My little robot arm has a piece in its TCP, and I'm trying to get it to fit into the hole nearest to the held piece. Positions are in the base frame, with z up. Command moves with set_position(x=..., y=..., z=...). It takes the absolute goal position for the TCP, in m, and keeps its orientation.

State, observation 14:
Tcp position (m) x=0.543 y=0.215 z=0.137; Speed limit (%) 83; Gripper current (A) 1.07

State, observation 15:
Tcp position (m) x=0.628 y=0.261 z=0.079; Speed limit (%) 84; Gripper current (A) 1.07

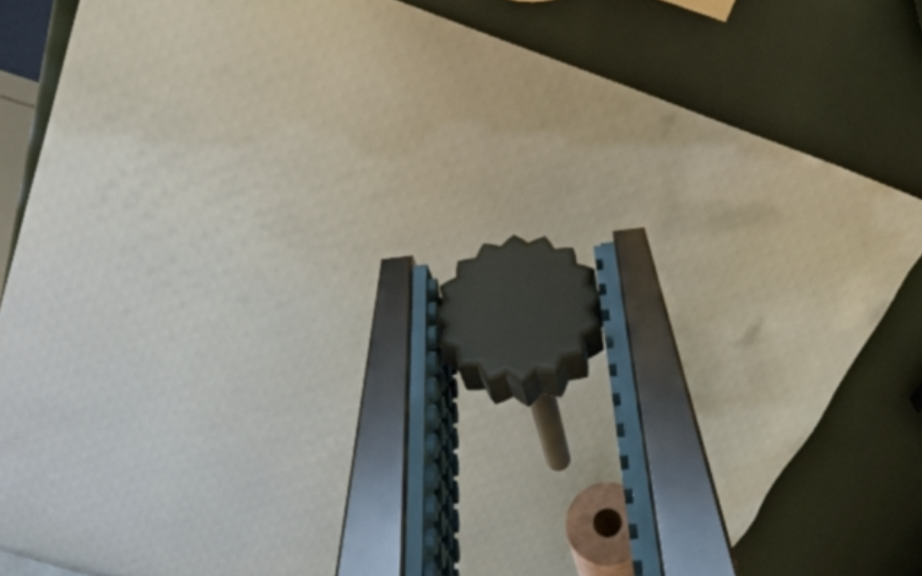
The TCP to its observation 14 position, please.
set_position(x=0.543, y=0.215, z=0.137)
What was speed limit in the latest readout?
84%
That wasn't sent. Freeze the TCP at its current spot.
set_position(x=0.628, y=0.261, z=0.079)
